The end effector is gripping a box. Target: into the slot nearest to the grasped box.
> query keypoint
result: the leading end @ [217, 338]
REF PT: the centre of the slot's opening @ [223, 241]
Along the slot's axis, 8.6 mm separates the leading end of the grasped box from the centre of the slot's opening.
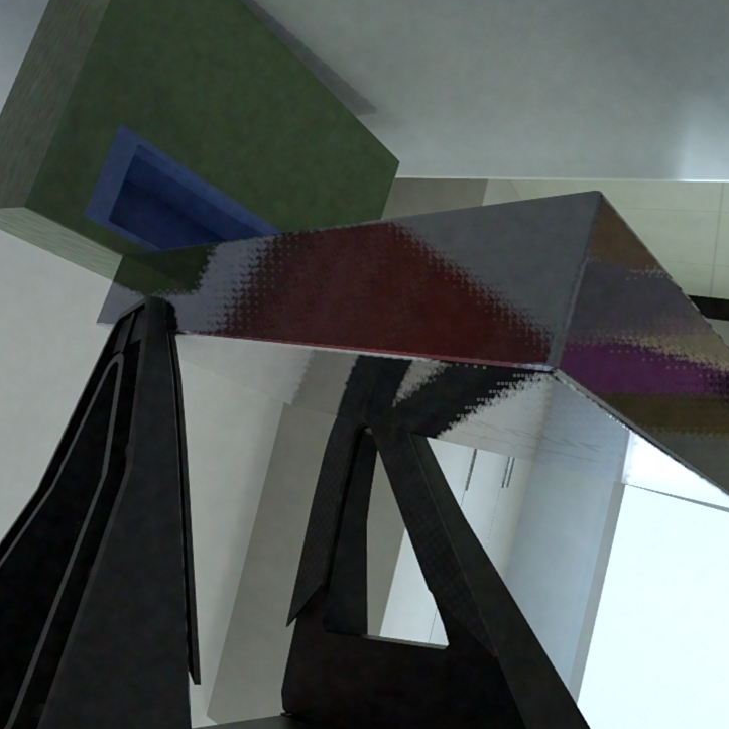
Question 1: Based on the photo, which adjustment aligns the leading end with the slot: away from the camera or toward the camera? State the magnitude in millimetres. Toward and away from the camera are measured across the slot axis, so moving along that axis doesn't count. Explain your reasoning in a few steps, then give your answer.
Leading end at [217, 338], slot at [223, 241]
Gap along the axis ≈ 8.6 mm
Pushed straight in, it lands at [196, 333]
Its miss has a component of 15.6 px toward the camera
Scale that way ≈ 3.19 px/mm
Offset = 15.6 / 3.19 = 4.9 mm
So: Away, 4.9 mm

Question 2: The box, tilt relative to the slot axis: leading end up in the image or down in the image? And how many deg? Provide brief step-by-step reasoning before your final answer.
Leading end at [217, 338]
50 mm back along its center line: [363, 353]
If it were straight, that would be at [382, 374]
The difference has a component of 20.3 px up in the image
At about 5.51 px/mm, that's 20.3 / 5.51 = 3.7 mm
Its rear end leans asin(3.7 / 50) = 4° that way, so its leading end points down in the image
So: Down, 4°

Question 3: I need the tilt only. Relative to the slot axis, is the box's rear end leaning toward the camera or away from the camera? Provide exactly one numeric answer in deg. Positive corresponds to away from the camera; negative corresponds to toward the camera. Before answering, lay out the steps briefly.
Leading end at [217, 338]
50 mm back along its center line: [363, 353]
If it were straight, that would be at [382, 374]
The difference has a component of 19.3 px toward the camera
At about 3.41 px/mm, that's 19.3 / 3.41 = 5.7 mm
Its rear end leans asin(5.7 / 50) = 7° that way, so its leading end points away from the camera
So: -7

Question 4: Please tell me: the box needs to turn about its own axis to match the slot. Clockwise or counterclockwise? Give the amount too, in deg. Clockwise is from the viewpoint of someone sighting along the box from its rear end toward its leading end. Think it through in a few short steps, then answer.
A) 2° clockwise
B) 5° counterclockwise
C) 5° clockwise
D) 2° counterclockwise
Across its leading end, its midline runs from [205, 370] to [228, 306]
Matched to the slot, that would run from [206, 370] to [228, 306]
So it's rolled about 2° clockwise
So: D
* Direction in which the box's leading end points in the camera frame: [-0.61, -0.06, 0.79]
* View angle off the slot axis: 37°
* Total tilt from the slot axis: 8°
